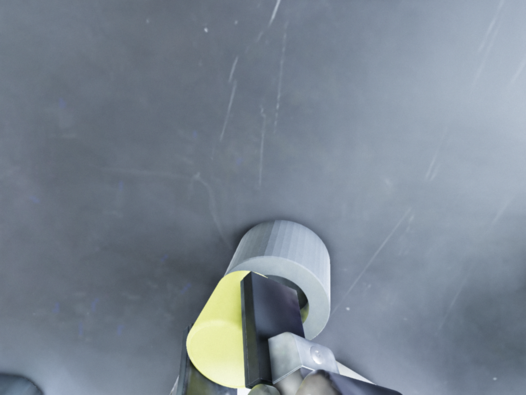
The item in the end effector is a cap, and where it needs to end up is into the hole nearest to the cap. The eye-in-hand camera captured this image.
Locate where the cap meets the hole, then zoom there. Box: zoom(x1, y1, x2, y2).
zoom(160, 175, 380, 395)
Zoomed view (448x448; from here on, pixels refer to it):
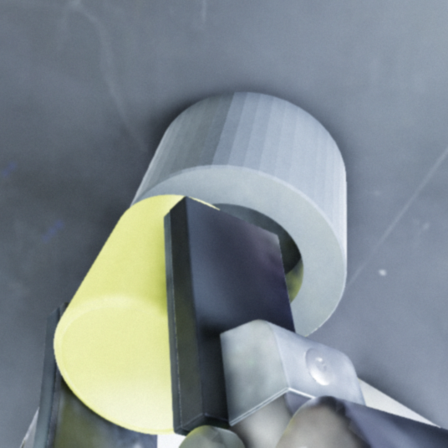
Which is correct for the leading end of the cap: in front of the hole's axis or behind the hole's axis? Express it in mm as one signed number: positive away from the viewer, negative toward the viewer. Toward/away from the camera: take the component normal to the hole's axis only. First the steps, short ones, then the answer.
Leading end at [183, 257], hole at [229, 265]
Gap along the axis ≈ 7.5 mm
Pushed straight in, it lands at [191, 234]
Its miss has a component of 18.7 px toward the viewer
Scale that way ≈ 3.71 px/mm
Offset = 18.7 / 3.71 = 5.0 mm
Final answer: -5.0
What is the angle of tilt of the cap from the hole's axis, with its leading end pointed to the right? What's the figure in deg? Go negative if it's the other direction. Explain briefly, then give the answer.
Leading end at [183, 257]
20 mm back along its center line: [152, 330]
If it were straight, that would be at [160, 332]
The difference has a component of 8.3 px to the left
At about 5.65 px/mm, that's 8.3 / 5.65 = 1.5 mm
Its tail end leans asin(1.5 / 20) = 4° that way, so its leading end points to the right
Final answer: 4
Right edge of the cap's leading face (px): [255, 282]
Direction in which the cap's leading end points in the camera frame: [0.25, -0.37, 0.89]
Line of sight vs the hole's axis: 41 degrees
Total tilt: 4 degrees
